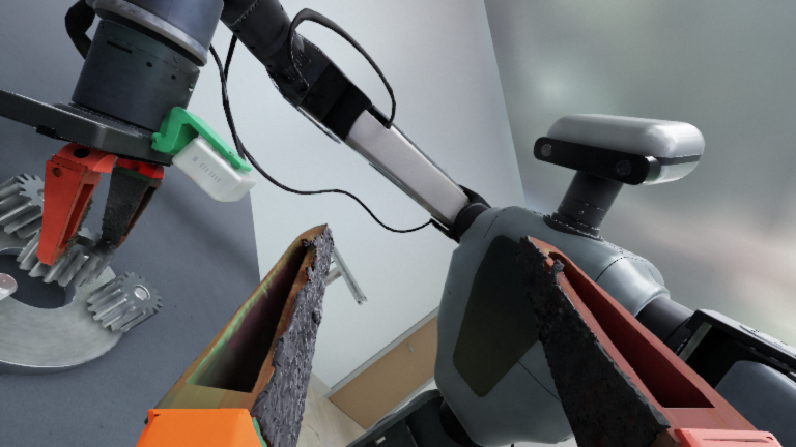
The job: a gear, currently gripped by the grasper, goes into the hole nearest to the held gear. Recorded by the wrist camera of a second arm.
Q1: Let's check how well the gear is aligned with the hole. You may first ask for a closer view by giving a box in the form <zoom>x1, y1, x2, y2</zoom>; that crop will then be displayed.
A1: <zoom>0, 200, 140, 340</zoom>
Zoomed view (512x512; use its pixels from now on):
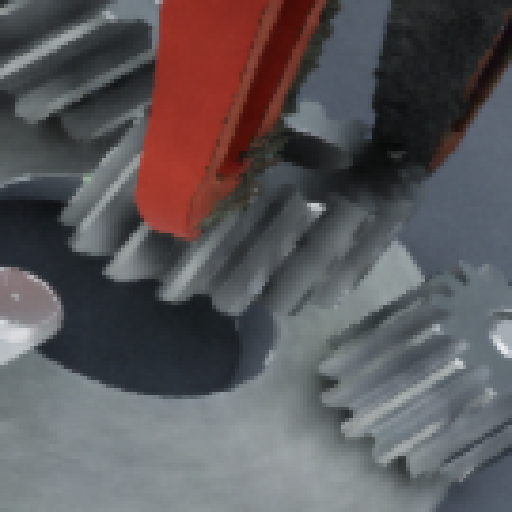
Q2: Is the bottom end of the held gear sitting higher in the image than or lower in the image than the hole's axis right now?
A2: lower
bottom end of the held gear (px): (218, 250)
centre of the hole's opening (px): (135, 284)
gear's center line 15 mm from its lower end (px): (267, 188)
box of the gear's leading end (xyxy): [59, 185, 354, 318]
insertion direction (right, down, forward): [-0.81, 0.55, -0.17]
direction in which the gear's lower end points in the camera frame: [-0.60, 0.80, -0.04]
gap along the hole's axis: 13.2 mm
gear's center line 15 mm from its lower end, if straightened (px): (295, 206)
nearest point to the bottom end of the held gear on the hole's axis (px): (206, 244)
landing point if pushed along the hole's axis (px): (148, 290)
